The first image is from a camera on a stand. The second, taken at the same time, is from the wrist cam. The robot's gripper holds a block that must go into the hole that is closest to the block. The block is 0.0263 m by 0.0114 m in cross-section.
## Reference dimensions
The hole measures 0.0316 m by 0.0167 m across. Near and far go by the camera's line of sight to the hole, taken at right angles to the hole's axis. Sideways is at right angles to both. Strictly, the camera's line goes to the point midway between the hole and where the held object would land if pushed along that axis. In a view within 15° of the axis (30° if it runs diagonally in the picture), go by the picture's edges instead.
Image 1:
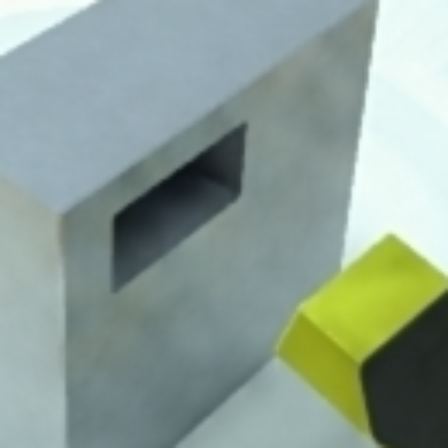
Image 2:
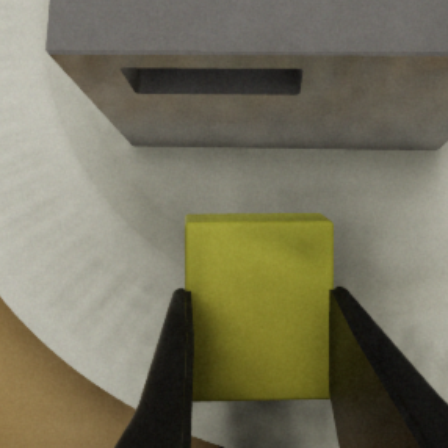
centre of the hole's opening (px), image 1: (180, 205)
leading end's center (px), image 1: (332, 288)
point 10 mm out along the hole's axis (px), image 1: (231, 237)
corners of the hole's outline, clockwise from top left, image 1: (112, 215), (247, 119), (240, 196), (111, 295)
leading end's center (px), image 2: (256, 217)
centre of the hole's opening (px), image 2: (213, 82)
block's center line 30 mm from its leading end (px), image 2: (256, 379)
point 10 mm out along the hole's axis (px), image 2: (212, 136)
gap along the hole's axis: 24 mm
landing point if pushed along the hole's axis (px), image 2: (258, 92)
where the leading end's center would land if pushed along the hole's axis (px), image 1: (211, 212)

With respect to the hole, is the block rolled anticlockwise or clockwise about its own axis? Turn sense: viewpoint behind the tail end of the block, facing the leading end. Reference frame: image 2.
clockwise

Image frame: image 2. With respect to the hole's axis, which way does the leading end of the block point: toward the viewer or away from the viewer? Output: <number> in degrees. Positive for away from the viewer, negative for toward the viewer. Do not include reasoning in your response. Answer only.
-14

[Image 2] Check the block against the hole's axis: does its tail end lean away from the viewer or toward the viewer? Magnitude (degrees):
away, 14 degrees

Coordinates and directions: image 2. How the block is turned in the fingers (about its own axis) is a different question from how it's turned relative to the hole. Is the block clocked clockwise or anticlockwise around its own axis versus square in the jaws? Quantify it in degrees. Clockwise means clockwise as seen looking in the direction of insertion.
0 degrees

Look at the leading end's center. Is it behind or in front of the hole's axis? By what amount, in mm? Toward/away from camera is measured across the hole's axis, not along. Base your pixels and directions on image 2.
behind, 6 mm

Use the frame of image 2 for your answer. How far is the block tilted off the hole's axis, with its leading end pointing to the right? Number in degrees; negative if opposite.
-1

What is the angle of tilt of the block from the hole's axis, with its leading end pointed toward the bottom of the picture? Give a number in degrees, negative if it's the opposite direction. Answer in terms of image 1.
-9

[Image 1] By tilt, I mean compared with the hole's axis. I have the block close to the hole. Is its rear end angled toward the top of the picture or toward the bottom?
Bottom
